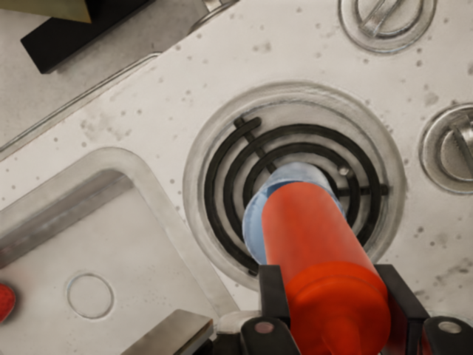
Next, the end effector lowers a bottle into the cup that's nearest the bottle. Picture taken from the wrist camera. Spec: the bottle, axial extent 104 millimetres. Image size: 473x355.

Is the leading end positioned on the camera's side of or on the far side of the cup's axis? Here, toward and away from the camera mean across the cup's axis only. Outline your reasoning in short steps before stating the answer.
Leading end at x=299, y=217, cup at x=294, y=229
Gap along the axis ≈ 10.6 mm
Pushed straight in, it lands at x=299, y=210
Its miss has a component of 18.9 px towards the camera
Scale that way ≈ 2.1 px/mm
Offset = 18.9 / 2.1 = 9.0 mm
Final answer: Camera's side
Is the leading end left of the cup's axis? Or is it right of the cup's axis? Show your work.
Leading end at x=299, y=217, cup at x=294, y=229
Gap along the axis ≈ 10.6 mm
Pushed straight in, it lands at x=299, y=210
Its miss has a component of 4.3 px right
Scale that way ≈ 2.2 px/mm
Offset = 4.3 / 2.2 = 2.0 mm
Final answer: Right
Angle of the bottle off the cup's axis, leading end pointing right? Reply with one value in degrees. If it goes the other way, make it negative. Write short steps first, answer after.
Leading end at x=299, y=217
50 mm back along its center line: x=317, y=267
If it were straight, that would be at x=297, y=257
The difference has a component of 19.9 px right
At about 2.94 px/mm, that's 19.9 / 2.94 = 6.8 mm
Its back end leans asin(6.8 / 50) = 8° that way, so its leading end points left
Final answer: -8
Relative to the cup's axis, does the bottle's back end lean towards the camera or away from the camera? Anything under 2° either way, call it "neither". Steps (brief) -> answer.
Leading end at x=299, y=217
50 mm back along its center line: x=317, y=267
If it were straight, that would be at x=297, y=257
The difference has a component of 9.6 px away from the camera
At about 2.76 px/mm, that's 9.6 / 2.76 = 3.5 mm
Its back end leans asin(3.5 / 50) = 4° that way, so its leading end points towards the camera
Final answer: Away
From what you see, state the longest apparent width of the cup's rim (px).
100
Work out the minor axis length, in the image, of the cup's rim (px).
95
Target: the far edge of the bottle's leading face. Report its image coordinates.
x=296, y=252
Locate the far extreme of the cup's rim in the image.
x=291, y=276
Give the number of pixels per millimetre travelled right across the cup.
2.2
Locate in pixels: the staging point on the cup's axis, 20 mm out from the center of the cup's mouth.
x=293, y=243
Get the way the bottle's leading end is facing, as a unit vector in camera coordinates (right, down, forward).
[-0.01, -0.27, 0.96]
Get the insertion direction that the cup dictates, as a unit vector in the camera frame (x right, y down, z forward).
[0.13, -0.20, 0.97]
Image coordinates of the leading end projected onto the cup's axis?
x=293, y=236
